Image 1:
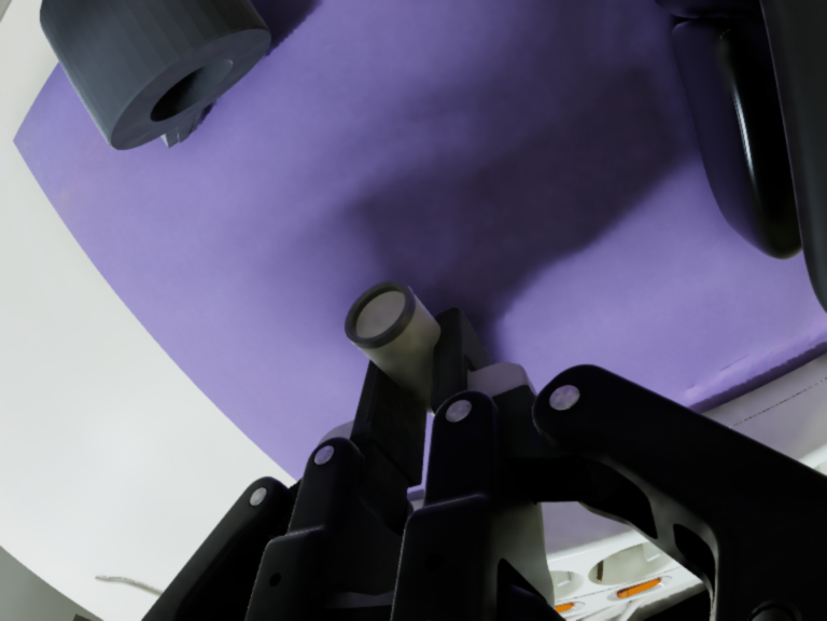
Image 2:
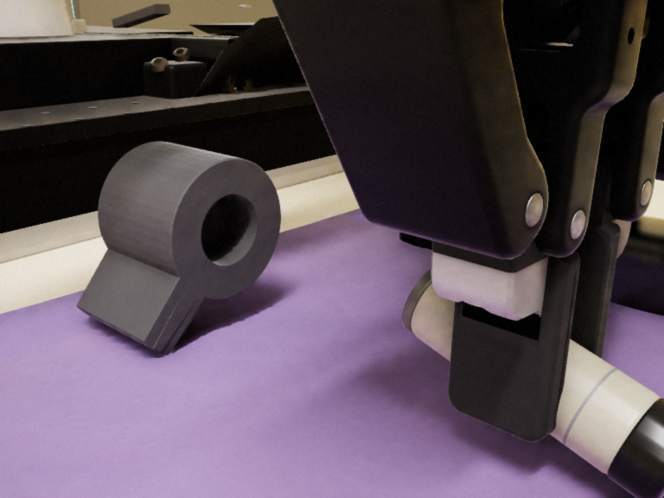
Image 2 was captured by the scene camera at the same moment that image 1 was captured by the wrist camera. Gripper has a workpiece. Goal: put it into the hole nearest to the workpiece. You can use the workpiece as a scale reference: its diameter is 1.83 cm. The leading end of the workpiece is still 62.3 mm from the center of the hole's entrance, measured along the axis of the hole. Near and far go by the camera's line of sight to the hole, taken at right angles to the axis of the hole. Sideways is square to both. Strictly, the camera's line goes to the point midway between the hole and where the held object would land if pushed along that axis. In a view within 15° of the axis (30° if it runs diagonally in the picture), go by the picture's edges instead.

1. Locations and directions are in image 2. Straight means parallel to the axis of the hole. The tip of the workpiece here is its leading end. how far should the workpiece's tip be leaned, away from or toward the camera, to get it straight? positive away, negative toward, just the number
+6°
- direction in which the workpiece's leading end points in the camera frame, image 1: [-0.49, -0.59, -0.64]
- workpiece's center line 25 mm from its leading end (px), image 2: (519, 358)
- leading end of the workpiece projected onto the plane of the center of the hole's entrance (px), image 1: (213, 75)
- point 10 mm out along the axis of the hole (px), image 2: (254, 238)
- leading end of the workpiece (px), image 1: (375, 309)
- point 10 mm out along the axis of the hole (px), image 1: (216, 128)
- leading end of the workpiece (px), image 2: (427, 295)
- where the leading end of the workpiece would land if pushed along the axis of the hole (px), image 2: (243, 236)

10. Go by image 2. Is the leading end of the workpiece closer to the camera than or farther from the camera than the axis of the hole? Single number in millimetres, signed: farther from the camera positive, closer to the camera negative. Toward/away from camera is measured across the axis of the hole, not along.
5

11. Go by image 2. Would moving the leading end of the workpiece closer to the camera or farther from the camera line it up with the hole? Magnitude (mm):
5 mm closer

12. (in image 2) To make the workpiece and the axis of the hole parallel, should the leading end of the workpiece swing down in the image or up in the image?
down

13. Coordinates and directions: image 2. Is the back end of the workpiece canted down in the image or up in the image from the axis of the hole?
down
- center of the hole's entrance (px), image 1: (191, 90)
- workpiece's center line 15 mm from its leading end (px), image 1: (409, 345)
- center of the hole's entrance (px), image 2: (230, 230)
